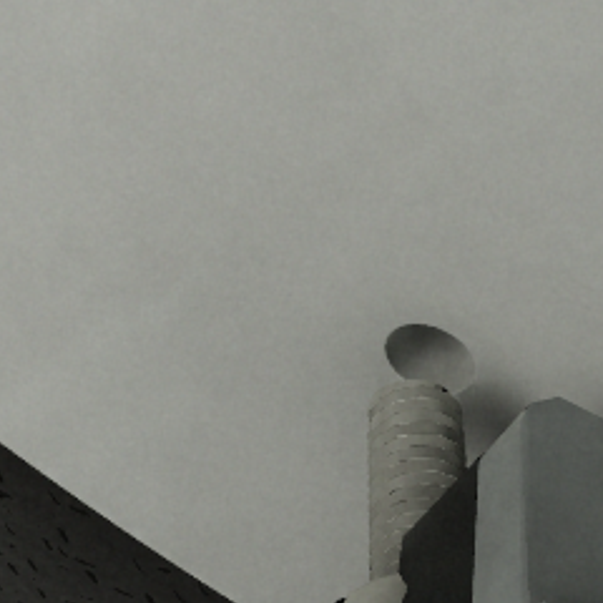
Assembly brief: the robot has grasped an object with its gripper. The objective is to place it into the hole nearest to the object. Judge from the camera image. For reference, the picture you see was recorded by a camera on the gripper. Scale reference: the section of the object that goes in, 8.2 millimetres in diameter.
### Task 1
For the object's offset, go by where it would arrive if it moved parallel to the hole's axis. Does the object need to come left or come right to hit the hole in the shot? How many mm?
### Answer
Left, 0.7 mm
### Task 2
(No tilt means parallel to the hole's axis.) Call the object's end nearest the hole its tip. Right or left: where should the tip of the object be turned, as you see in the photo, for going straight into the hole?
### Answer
right
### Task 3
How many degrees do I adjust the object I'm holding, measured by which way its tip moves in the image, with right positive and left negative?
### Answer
20°
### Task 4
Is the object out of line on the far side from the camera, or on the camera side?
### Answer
On the camera side, 3.5 mm.
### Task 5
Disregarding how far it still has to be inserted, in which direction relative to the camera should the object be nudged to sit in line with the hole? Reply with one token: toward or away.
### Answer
away
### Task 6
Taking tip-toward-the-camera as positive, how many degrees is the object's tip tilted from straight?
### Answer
-7 degrees
